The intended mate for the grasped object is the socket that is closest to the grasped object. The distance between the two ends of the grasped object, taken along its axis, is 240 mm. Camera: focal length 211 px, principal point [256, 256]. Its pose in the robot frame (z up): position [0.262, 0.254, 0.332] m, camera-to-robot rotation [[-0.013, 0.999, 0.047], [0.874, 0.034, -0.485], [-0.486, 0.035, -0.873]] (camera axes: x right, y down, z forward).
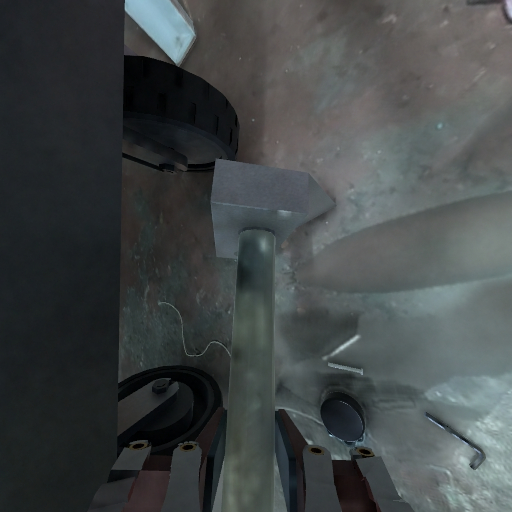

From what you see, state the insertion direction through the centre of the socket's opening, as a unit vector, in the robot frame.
[-0.95, -0.11, -0.29]
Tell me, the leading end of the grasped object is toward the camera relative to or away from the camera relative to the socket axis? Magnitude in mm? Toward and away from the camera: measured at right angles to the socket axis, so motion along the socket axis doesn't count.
Can't tell exactly from this view: probably between 8 mm toward and 2 mm away. I'd look again from closer, or from another side.
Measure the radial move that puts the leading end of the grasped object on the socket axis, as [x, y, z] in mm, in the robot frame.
[2.0, -3.1, -5.3]
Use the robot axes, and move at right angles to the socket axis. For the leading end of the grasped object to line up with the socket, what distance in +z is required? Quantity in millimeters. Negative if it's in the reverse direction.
-5
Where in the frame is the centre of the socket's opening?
[257, 234]
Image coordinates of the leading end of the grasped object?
[257, 235]
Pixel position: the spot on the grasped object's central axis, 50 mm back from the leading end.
[253, 302]
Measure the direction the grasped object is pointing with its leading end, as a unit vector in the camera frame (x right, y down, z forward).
[0.06, -0.96, 0.26]
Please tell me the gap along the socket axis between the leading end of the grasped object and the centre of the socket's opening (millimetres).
3 mm
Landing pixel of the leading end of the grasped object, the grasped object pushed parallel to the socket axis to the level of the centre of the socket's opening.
[257, 231]
